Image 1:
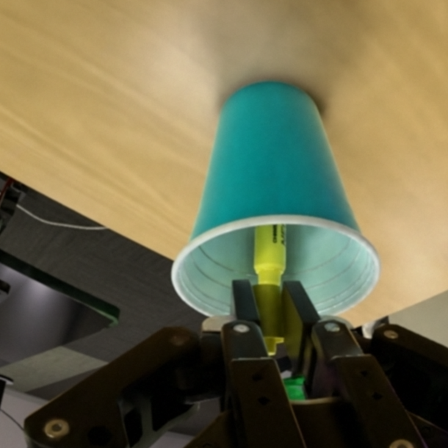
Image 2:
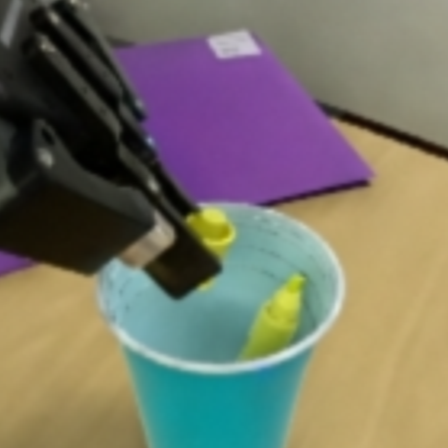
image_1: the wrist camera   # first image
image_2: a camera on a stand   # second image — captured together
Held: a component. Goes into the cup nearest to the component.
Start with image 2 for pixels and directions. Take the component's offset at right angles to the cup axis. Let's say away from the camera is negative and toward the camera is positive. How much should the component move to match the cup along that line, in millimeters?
-9 mm

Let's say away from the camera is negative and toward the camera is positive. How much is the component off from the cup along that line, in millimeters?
+9 mm

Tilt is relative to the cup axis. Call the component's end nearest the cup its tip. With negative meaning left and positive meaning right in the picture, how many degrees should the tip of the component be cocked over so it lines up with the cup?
13°

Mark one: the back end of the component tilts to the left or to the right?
right

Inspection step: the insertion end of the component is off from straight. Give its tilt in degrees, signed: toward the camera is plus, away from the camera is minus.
5°

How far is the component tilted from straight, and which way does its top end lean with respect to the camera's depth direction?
5 degrees, top end away from the camera

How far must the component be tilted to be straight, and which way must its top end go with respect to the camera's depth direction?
5 degrees, top end toward the camera

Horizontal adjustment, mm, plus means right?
9 mm

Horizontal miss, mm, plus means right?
-9 mm
